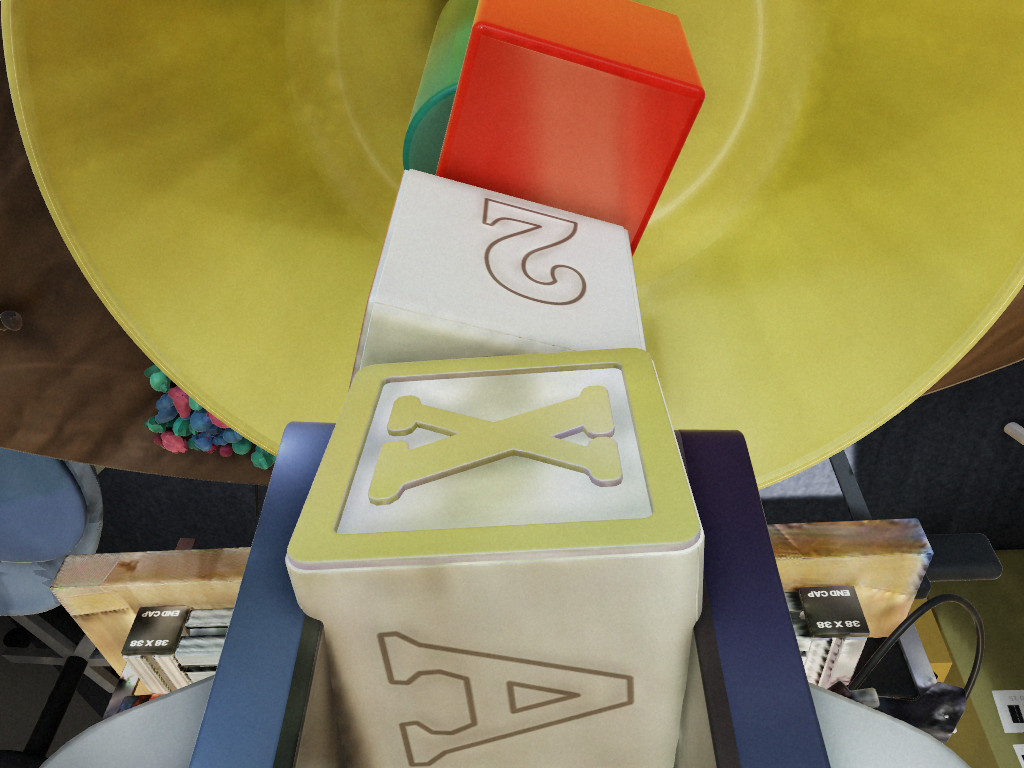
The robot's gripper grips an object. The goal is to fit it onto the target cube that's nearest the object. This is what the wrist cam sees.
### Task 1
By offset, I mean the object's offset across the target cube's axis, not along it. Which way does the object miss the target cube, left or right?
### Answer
right
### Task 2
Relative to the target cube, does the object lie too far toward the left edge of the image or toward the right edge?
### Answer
It lies too far toward the right edge.
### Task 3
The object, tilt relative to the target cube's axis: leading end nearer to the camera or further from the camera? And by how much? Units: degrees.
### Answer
further, 12°
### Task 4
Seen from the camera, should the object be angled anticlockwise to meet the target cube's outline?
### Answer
No
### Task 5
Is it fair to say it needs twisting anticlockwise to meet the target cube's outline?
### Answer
No
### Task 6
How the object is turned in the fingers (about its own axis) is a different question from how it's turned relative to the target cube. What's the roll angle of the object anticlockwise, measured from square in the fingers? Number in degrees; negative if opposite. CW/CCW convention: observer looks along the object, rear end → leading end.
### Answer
6
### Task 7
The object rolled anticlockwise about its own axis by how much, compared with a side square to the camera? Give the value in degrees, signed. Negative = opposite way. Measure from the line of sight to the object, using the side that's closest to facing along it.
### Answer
6
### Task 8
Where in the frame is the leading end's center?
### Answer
[515, 475]
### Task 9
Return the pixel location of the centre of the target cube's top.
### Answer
[477, 433]
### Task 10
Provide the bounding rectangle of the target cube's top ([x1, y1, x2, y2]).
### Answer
[326, 299, 652, 535]
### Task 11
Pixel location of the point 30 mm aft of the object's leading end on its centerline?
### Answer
[510, 707]
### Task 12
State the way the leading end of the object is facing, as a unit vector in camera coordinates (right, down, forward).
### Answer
[0.02, -0.50, 0.87]
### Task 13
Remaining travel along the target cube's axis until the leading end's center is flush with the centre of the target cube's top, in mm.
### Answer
6 mm
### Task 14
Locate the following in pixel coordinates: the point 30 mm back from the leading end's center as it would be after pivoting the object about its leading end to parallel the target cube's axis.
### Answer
[506, 750]
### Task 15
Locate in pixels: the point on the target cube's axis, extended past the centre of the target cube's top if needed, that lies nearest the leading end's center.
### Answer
[474, 471]
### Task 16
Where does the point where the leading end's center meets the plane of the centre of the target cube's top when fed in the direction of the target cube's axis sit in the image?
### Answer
[516, 436]
